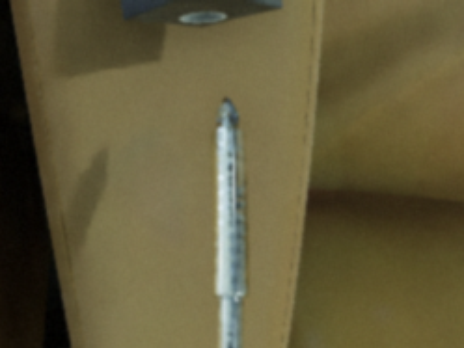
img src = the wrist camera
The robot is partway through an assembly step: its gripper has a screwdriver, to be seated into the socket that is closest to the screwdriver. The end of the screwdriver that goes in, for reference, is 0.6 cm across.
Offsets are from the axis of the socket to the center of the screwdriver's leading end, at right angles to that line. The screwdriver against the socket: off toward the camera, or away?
toward the camera
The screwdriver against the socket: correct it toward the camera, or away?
away
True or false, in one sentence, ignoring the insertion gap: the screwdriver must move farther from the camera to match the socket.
True, it must move farther from the camera.
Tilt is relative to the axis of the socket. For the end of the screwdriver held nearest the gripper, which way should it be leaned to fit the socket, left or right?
right
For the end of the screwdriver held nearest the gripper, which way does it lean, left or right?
left
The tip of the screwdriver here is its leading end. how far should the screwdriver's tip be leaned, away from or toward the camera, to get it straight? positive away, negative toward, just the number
-20°
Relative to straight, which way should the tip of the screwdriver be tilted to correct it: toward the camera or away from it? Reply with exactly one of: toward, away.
toward
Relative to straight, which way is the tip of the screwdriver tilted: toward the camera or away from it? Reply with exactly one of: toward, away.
away
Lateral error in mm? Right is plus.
3.8 mm
